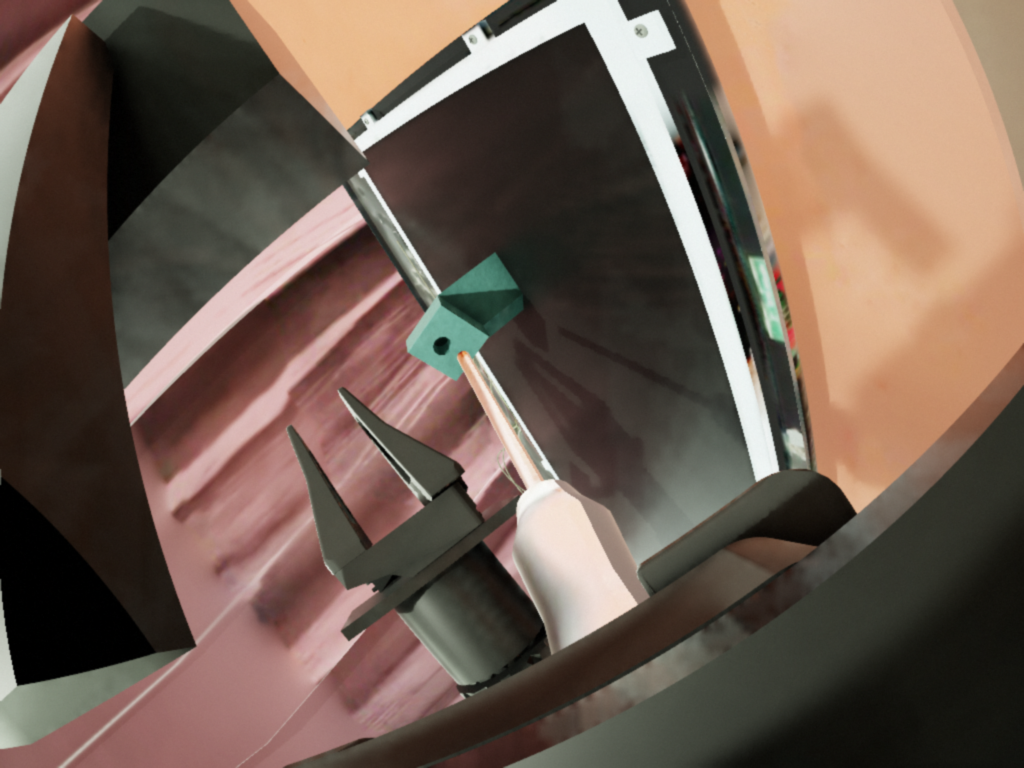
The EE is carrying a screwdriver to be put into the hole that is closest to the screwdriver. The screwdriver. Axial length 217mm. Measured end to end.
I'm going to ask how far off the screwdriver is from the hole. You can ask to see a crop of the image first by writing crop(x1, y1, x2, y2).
crop(400, 310, 500, 410)
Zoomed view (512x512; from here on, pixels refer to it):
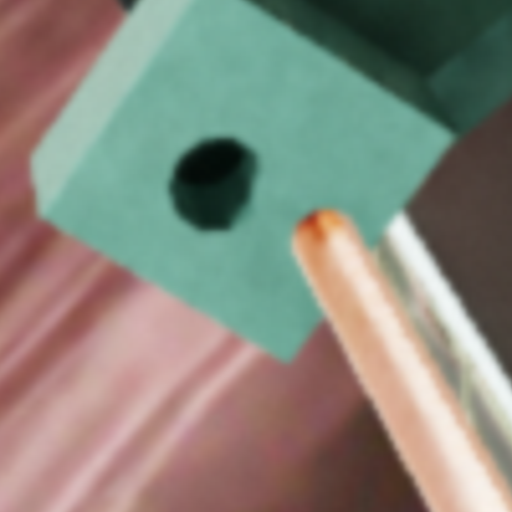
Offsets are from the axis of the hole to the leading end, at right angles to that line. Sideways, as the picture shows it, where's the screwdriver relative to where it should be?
Too far right
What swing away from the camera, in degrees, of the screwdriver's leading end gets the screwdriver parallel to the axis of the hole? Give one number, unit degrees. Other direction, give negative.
6
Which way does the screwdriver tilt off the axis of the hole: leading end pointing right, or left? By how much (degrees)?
Left, 2 degrees
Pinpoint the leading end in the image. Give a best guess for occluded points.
[323, 238]
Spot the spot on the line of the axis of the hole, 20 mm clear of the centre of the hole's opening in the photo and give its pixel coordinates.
[242, 258]
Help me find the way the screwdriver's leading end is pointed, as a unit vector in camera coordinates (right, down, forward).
[-0.29, -0.47, 0.83]
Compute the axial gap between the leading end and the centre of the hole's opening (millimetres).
21.7 mm
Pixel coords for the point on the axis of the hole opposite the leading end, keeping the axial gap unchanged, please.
[244, 265]
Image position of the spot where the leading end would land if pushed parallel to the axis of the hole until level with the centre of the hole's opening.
[290, 160]
